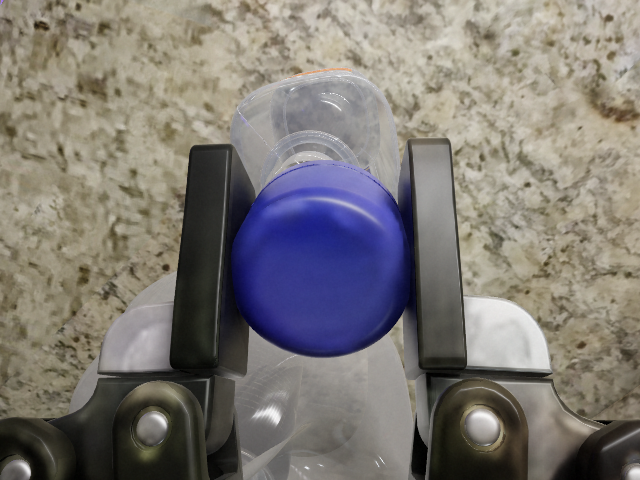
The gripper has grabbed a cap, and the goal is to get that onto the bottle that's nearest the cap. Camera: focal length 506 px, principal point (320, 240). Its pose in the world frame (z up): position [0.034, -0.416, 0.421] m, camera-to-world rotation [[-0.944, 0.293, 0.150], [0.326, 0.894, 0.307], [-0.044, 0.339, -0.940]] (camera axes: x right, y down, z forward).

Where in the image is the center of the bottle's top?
(306, 198)
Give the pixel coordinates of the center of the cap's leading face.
(325, 236)
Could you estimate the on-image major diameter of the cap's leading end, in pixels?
157 px
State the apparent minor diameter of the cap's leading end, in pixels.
146 px
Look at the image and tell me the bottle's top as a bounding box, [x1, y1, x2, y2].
[263, 154, 350, 239]
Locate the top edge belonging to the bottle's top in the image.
(306, 153)
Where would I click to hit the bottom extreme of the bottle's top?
(306, 240)
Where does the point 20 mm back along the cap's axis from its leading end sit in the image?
(319, 279)
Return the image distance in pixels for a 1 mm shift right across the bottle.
3.5
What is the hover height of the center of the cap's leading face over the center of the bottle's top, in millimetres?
45 mm
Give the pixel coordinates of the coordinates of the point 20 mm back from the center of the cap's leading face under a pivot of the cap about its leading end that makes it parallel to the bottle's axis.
(321, 278)
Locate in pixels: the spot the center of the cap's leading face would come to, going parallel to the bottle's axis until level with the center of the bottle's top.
(330, 183)
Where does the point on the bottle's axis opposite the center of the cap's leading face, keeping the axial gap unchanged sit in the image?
(291, 256)
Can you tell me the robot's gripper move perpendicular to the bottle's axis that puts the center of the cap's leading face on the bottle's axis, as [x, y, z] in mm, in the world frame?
[7.9, 1.8, 0.0]
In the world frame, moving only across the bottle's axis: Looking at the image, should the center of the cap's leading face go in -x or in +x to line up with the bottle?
+x
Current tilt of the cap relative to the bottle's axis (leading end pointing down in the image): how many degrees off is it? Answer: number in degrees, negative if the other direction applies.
-1
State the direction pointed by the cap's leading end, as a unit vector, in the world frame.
[-0.02, -0.01, -1.00]
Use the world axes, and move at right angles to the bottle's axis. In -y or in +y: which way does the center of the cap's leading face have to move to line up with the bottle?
+y
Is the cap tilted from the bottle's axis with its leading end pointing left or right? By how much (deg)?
Right, 1°
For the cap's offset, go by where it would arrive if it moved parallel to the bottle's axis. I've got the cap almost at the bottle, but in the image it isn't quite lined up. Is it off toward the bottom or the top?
top
